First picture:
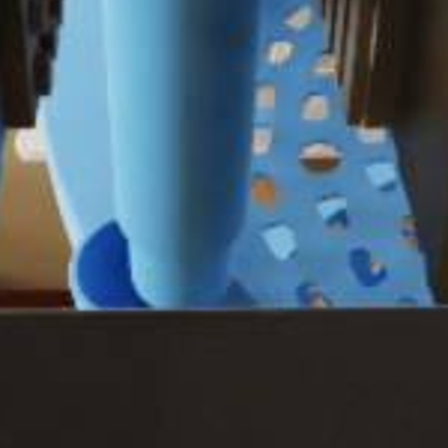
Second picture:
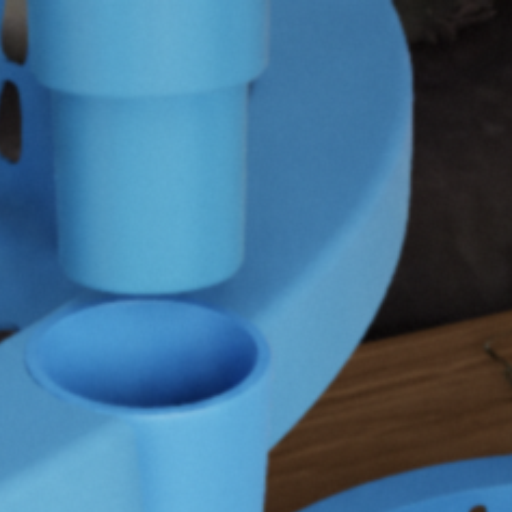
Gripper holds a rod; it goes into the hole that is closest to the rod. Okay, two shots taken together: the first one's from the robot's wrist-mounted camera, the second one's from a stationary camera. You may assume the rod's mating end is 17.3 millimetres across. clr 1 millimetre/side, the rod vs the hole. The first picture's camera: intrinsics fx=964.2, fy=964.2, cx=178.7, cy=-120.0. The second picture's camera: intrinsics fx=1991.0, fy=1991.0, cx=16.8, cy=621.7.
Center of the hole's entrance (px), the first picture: [131, 262]
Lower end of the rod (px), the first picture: [181, 269]
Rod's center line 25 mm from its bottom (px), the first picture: [182, 177]
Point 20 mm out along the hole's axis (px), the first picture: [111, 189]
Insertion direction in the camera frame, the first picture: [0.14, 0.82, 0.55]
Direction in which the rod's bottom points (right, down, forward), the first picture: [0.00, 0.81, 0.59]
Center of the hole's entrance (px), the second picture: [147, 351]
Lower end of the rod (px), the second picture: [151, 265]
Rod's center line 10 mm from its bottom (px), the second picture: [150, 159]
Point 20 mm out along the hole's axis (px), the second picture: [149, 143]
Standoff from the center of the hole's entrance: 3 mm
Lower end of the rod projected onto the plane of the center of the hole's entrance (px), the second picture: [150, 297]
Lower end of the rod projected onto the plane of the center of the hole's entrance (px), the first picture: [184, 281]

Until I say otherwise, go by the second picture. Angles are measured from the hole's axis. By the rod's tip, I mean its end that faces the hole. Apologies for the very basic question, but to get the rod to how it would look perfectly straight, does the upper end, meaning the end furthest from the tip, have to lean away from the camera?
No

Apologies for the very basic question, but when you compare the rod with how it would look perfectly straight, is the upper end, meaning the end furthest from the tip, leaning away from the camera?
Yes

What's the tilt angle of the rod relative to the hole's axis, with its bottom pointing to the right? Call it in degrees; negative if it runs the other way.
1

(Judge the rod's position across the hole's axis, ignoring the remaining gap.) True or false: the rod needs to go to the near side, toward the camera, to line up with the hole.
True

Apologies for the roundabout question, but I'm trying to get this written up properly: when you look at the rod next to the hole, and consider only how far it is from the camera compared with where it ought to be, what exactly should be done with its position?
Move it closer to the camera

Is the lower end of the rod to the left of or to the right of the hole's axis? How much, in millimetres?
0 mm
